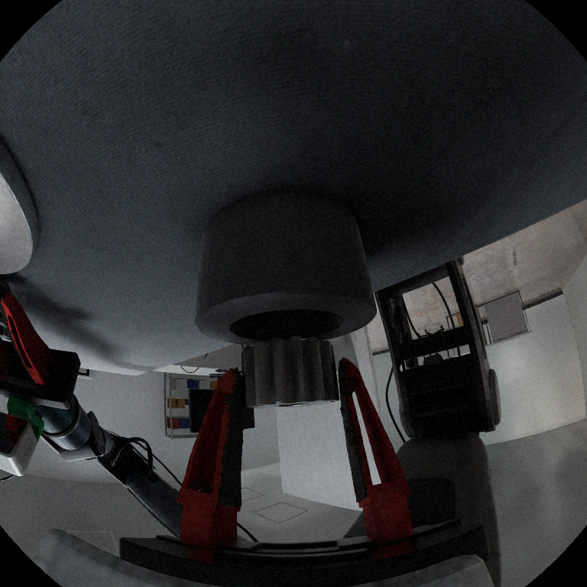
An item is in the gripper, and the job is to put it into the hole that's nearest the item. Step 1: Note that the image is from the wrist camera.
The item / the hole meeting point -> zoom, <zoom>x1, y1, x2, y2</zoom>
<zoom>190, 240, 390, 440</zoom>
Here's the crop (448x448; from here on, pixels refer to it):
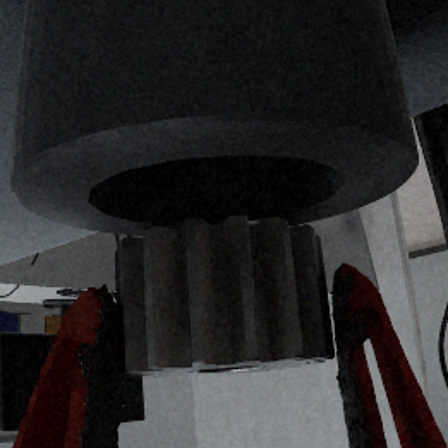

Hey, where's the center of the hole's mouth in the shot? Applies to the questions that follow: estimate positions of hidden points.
[216, 197]

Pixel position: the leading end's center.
[217, 247]

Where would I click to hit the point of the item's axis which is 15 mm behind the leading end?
[223, 318]

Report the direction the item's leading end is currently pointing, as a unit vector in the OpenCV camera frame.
[-0.08, -0.88, 0.47]

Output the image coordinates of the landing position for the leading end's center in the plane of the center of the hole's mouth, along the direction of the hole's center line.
[216, 226]

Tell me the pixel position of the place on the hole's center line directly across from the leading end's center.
[218, 223]

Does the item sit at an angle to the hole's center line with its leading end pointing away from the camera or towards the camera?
Away

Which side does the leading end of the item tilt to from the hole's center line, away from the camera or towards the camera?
Away

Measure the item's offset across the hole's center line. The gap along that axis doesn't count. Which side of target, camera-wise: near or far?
Far.

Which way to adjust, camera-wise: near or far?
Near.

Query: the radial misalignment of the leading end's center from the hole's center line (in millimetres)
23.4
